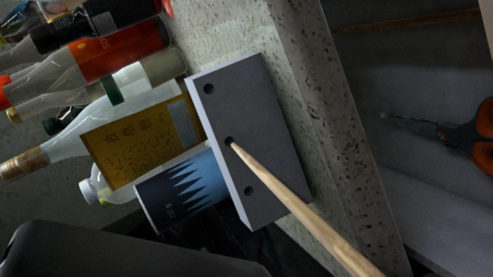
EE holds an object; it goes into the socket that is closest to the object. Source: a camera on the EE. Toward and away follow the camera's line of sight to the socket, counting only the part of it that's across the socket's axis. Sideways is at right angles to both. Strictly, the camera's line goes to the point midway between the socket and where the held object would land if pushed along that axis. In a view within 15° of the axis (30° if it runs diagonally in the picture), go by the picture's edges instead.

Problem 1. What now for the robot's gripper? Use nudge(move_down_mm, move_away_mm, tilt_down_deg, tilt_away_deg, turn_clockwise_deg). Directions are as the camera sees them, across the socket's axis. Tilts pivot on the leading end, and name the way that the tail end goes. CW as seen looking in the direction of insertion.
nudge(-0.6, -1.9, -5, 2, 0)

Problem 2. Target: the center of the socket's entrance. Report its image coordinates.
(229, 141)

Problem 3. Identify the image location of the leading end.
(232, 144)

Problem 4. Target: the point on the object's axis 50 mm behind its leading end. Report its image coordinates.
(249, 160)

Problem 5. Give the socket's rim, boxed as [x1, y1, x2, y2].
[224, 136, 234, 146]

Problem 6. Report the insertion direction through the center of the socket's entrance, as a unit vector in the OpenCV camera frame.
[-0.31, -0.14, 0.94]

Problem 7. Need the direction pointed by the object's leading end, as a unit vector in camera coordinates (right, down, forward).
[-0.25, -0.20, 0.95]

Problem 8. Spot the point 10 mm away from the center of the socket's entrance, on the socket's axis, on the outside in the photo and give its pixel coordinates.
(233, 143)

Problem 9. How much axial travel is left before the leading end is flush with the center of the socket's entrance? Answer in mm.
3.3 mm

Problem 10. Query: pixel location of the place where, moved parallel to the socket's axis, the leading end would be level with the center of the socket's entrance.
(231, 143)

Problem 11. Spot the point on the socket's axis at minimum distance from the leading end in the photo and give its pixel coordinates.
(230, 142)
